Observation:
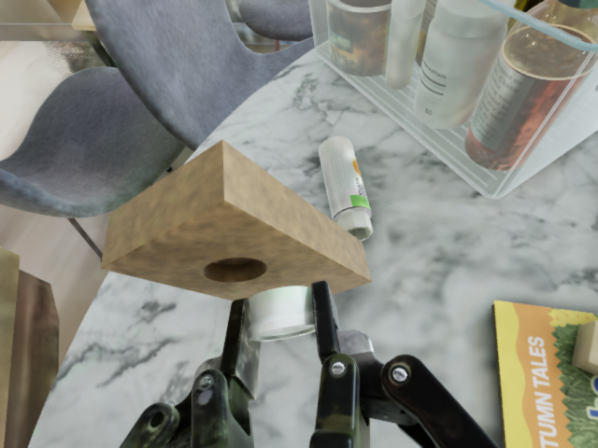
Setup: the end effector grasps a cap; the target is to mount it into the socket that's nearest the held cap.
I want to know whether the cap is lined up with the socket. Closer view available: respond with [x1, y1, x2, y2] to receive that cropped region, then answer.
[140, 160, 410, 430]
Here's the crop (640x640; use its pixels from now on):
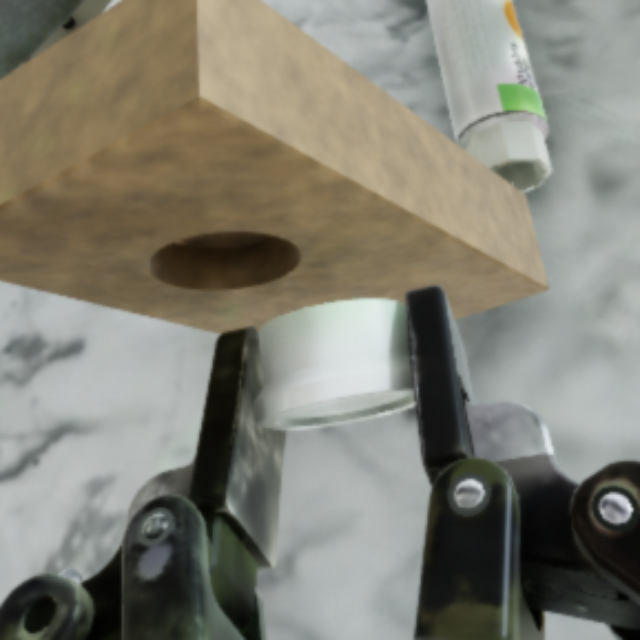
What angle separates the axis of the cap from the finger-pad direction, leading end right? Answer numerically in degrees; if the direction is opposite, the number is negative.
0
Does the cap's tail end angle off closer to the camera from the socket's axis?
No
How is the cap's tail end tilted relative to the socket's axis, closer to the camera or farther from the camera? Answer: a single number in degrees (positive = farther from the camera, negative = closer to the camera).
+4
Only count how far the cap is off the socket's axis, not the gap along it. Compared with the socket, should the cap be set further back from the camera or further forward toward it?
Further back
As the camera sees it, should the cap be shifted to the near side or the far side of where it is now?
the far side
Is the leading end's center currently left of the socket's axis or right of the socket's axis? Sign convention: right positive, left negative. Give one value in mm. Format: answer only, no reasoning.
+20
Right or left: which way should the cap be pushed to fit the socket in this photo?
It should be pushed to the left.
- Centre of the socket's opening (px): (226, 263)
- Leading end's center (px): (333, 321)
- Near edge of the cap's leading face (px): (337, 301)
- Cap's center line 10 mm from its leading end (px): (341, 373)
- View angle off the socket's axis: 68°
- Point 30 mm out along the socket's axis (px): (232, 412)
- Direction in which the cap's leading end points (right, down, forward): [-0.17, -0.89, 0.42]
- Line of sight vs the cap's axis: 76°
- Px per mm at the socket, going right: 5.0
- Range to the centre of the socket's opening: 16.7 cm
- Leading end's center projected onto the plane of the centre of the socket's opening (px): (325, 243)
